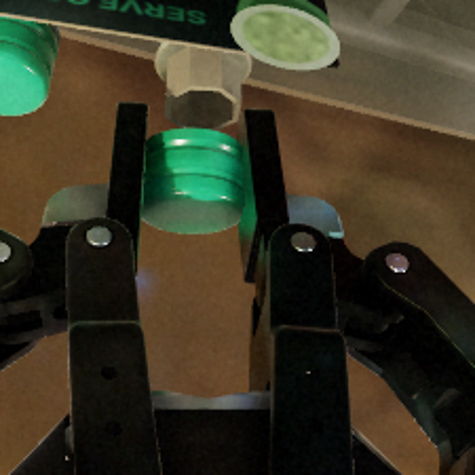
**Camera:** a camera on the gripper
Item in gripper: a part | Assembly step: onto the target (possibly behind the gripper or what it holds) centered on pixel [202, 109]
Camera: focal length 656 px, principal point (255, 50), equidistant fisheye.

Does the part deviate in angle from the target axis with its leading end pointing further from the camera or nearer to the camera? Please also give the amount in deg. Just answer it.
5 deg nearer

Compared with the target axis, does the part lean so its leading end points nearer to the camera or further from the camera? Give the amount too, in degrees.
5 deg nearer

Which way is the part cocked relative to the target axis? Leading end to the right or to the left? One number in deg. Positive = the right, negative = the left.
0

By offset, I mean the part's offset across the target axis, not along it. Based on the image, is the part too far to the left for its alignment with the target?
Yes

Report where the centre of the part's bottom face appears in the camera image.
(192, 153)

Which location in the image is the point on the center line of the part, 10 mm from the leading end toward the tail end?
(191, 190)

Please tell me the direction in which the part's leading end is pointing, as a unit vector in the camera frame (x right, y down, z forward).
[-0.04, -0.80, 0.59]

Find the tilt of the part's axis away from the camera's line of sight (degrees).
63

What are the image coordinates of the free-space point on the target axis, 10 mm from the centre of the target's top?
(202, 142)

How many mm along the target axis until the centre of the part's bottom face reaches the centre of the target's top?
13.6 mm

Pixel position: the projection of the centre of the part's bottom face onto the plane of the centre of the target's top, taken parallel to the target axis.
(193, 107)

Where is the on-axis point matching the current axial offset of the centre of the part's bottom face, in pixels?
(202, 155)

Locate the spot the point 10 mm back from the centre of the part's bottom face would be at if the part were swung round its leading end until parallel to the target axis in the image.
(191, 189)

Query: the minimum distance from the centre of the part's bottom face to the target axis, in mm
2.6
